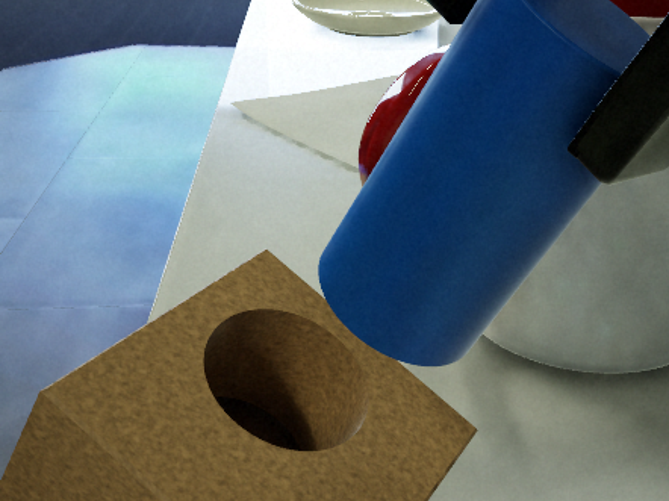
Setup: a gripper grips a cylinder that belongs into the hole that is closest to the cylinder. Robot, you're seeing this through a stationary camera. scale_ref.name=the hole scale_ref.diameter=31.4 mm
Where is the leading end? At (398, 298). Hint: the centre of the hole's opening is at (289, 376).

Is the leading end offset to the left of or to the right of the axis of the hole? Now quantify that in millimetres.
8 mm right
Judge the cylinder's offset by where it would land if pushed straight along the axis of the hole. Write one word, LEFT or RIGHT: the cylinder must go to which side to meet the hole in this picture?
LEFT
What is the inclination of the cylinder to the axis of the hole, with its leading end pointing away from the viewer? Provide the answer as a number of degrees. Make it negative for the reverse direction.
-1
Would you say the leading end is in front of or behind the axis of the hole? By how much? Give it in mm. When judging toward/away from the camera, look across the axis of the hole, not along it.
4 mm behind
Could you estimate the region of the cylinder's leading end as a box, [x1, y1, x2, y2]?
[316, 235, 473, 368]
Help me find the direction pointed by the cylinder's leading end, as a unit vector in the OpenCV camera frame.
[-0.52, 0.70, 0.49]
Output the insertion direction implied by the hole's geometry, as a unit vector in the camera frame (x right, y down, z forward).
[-0.51, 0.69, 0.51]
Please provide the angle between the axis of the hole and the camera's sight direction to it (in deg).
44
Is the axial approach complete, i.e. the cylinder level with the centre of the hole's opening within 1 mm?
No
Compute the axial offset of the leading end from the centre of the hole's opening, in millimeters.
25
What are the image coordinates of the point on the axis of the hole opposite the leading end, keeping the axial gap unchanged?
(350, 285)
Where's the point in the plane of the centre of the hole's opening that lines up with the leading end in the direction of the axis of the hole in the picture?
(335, 385)
